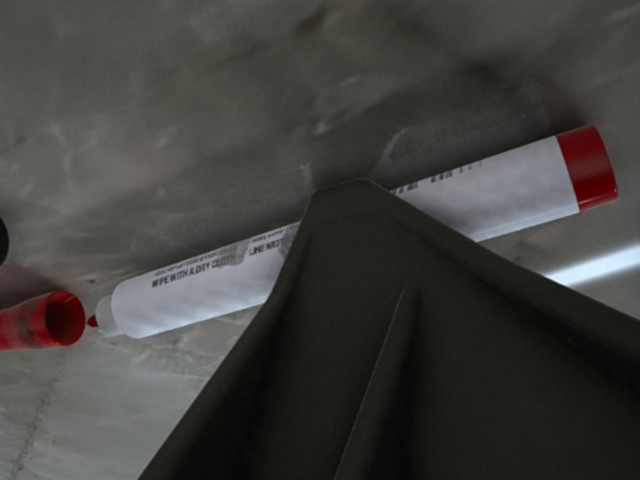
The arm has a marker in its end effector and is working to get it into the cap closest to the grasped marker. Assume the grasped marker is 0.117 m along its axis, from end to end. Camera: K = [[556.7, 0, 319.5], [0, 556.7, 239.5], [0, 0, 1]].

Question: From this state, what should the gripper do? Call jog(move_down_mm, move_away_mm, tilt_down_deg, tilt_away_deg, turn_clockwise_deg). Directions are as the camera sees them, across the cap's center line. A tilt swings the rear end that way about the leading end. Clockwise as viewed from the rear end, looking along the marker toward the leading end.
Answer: jog(-2.5, 0.5, 4, 4, 0)

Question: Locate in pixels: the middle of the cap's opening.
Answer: (65, 317)

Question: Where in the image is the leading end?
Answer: (87, 323)

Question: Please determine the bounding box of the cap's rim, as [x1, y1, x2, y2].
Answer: [44, 292, 84, 343]

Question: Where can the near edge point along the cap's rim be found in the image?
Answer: (44, 321)

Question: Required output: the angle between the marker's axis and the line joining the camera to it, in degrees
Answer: 43.4 deg

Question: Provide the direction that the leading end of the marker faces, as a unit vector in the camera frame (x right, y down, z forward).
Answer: [-0.88, 0.28, 0.39]

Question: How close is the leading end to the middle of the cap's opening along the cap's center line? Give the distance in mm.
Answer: 7 mm

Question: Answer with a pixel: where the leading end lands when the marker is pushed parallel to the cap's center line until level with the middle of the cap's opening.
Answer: (65, 328)
